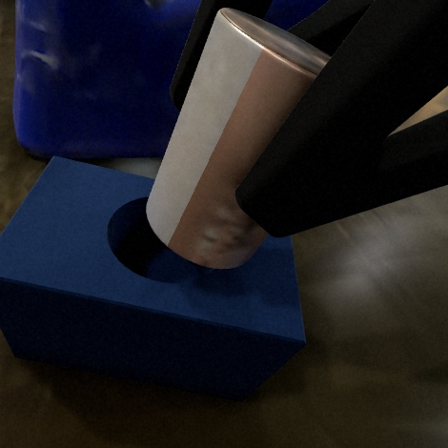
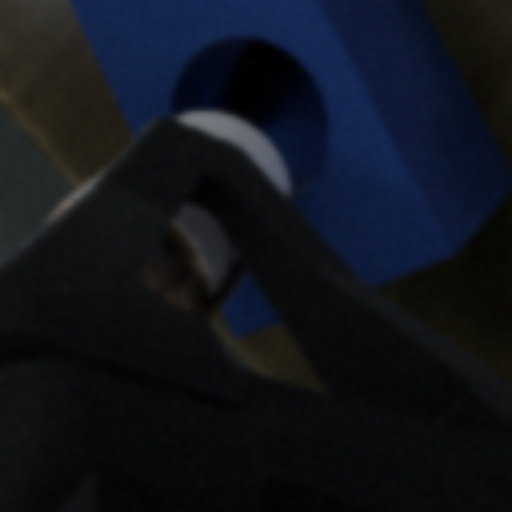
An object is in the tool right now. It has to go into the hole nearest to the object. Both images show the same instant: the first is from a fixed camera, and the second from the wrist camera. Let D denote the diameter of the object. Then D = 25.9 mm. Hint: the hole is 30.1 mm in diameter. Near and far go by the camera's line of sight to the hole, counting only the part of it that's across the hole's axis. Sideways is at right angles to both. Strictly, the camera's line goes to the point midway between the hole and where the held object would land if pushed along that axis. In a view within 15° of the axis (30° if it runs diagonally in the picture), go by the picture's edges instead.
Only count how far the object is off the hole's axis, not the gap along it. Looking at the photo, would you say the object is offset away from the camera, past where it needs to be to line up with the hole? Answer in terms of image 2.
Yes
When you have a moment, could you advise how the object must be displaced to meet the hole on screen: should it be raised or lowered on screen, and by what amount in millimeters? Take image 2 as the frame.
Raised, 6.9 mm
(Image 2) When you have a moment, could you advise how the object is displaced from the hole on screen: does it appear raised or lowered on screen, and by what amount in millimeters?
Lowered, 6.9 mm
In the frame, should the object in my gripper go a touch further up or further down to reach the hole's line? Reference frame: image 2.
up
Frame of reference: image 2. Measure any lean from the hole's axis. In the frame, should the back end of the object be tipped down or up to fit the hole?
up
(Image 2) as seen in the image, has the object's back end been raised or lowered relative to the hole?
it's been lowered.
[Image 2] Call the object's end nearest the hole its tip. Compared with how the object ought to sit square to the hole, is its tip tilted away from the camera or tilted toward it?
Away from the camera
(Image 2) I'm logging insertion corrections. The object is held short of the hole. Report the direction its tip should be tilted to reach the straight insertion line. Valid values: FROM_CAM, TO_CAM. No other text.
TO_CAM
